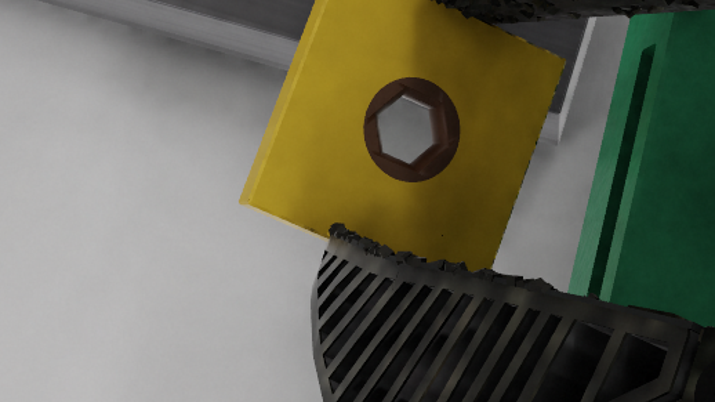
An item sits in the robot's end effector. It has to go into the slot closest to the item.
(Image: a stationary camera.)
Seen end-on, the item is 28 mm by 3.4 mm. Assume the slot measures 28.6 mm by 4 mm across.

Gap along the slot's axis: 8.8 mm
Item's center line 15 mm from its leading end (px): (397, 126)
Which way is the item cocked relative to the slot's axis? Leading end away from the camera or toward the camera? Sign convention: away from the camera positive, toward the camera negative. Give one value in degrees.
+8.3
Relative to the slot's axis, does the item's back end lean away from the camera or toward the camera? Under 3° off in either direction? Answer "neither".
Toward
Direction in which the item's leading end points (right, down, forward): [0.88, 0.39, 0.28]
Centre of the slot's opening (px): (620, 173)
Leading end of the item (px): (517, 180)
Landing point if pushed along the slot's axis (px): (593, 204)
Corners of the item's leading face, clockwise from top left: (553, 61), (568, 59), (480, 303), (466, 302)
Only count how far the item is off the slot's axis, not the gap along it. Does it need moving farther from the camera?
No.
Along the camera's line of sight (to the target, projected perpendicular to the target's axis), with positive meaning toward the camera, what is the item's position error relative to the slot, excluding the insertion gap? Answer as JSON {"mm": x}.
{"mm": -5.5}
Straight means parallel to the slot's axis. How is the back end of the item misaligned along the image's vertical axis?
Tilted up
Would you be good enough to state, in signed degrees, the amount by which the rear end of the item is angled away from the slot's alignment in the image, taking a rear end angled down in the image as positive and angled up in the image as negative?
-6.4°
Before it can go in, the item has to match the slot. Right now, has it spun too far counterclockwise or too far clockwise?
clockwise
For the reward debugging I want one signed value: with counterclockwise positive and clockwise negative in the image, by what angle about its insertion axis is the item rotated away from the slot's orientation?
-5.8°
